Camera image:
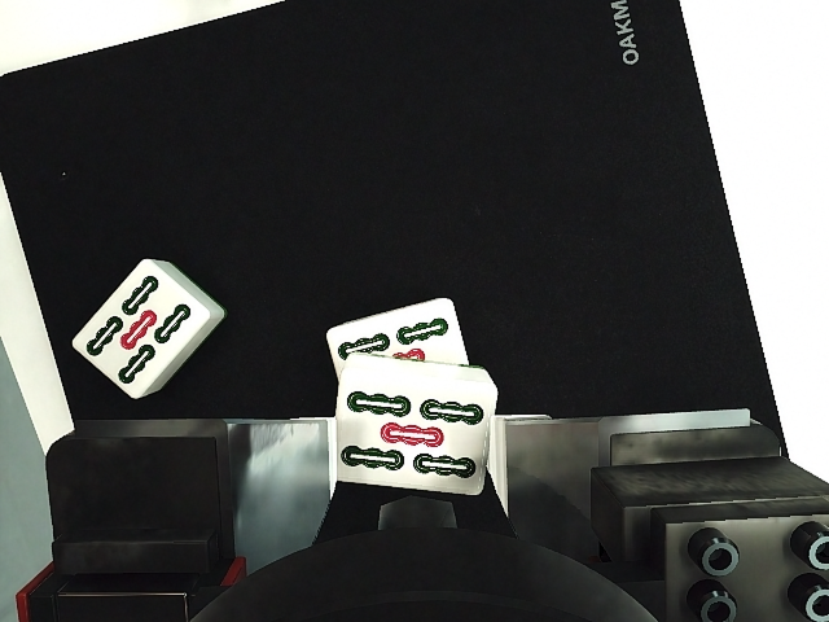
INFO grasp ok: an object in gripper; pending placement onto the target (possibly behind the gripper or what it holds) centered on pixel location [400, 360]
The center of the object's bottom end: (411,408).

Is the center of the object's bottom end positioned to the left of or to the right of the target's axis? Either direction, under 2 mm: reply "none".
Right

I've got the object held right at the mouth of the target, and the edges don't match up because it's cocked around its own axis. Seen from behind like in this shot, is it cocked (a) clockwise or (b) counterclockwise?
a

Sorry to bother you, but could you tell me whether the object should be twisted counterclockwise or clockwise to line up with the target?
Counterclockwise

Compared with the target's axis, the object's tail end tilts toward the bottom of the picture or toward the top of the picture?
Down

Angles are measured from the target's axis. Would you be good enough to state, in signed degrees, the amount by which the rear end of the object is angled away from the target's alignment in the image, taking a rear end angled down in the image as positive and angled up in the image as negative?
+7.1°

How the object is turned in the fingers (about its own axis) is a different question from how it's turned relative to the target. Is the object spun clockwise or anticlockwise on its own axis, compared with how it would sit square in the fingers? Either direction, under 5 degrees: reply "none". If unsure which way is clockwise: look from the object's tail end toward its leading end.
Clockwise

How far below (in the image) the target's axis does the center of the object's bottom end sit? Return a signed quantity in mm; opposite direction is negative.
14.1

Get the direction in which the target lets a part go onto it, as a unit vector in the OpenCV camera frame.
[-0.01, -0.03, 1.00]

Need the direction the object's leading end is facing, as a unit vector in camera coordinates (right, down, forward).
[-0.02, -0.15, 0.99]

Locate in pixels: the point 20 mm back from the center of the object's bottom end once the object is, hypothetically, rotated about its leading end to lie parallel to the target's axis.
(412,423)

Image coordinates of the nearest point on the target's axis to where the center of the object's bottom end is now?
(400,364)

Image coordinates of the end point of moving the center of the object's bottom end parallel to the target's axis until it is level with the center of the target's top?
(411,402)
